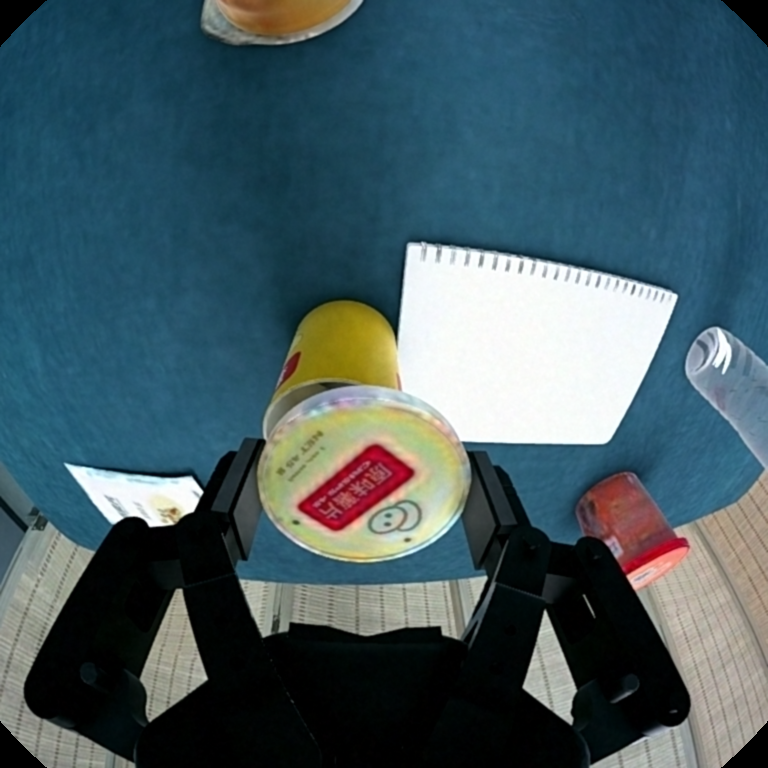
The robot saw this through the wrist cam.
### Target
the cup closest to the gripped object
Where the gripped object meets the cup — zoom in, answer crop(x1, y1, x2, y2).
crop(210, 190, 610, 590)
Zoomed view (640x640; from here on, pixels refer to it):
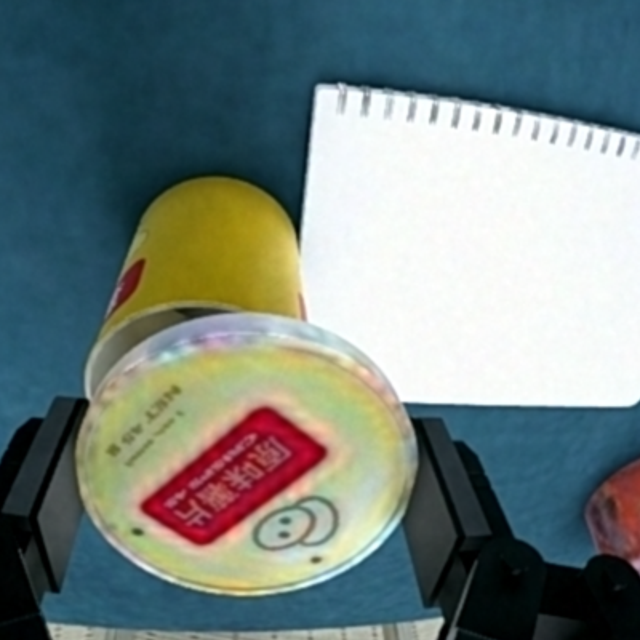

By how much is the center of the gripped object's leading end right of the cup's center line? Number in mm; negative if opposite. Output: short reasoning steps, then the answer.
Leading end at [246, 463], cup at [201, 400]
Gap along the axis ≈ 35.8 mm
Pushed straight on, it lands at [246, 357]
Its miss has a component of 43.0 px right
Scale that way ≈ 3.68 px/mm
Offset = 43.0 / 3.68 = 11.7 mm
Answer: +11.7

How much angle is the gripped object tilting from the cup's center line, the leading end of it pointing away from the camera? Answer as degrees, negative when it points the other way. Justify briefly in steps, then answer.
Leading end at [246, 463]
10 mm back along its center line: [247, 493]
If it were straight, that would be at [246, 500]
The difference has a component of 5.8 px closer to the camera
At about 2.87 px/mm, that's 5.8 / 2.87 = 2.0 mm
Its tail end leans asin(2.0 / 10) = 12° that way, so its leading end points farther from the camera
Answer: +12

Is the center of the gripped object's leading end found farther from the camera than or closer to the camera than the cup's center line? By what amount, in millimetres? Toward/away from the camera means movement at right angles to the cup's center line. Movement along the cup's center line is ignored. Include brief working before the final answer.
Leading end at [246, 463], cup at [201, 400]
Gap along the axis ≈ 35.8 mm
Pushed straight on, it lands at [246, 357]
Its miss has a component of 46.2 px closer to the camera
Scale that way ≈ 2.73 px/mm
Offset = 46.2 / 2.73 = 16.9 mm
Answer: closer, 16.9 mm

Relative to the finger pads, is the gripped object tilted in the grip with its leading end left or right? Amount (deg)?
left, 1°
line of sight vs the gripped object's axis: 39°
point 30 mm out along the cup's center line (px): [194, 486]
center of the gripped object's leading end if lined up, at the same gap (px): [193, 505]
